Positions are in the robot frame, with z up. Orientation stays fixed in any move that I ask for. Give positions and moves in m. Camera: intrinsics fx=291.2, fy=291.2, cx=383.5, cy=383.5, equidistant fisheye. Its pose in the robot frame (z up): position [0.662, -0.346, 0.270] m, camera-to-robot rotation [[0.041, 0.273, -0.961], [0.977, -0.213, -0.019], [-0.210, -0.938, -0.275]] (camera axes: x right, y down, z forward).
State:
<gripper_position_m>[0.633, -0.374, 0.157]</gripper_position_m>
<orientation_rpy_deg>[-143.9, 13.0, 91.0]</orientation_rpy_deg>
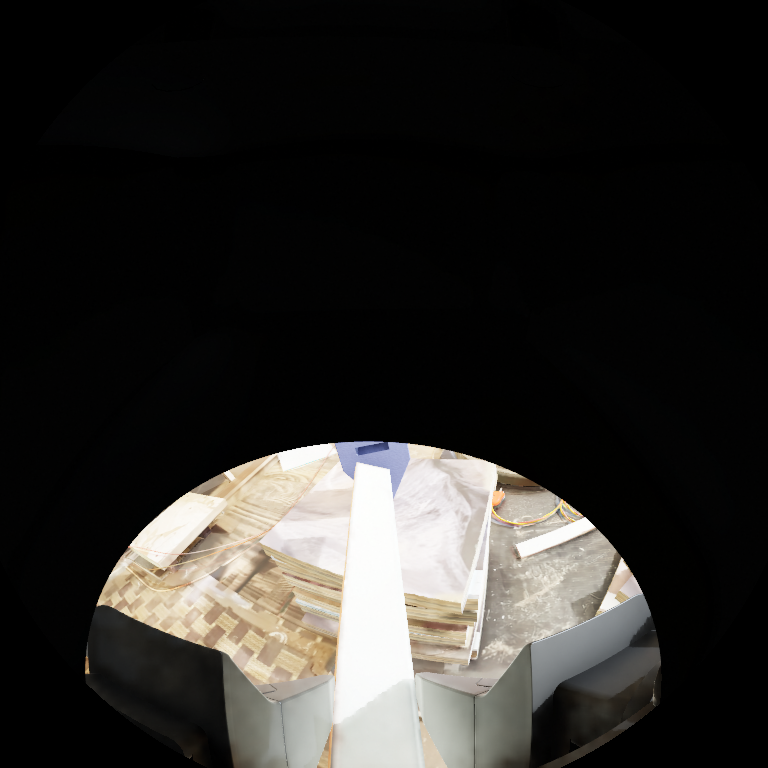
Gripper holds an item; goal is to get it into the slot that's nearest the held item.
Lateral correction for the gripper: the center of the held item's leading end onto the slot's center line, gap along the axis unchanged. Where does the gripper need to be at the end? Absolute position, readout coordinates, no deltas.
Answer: [0.633, -0.373, 0.161]
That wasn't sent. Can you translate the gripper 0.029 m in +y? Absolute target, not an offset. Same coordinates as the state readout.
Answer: [0.633, -0.345, 0.157]
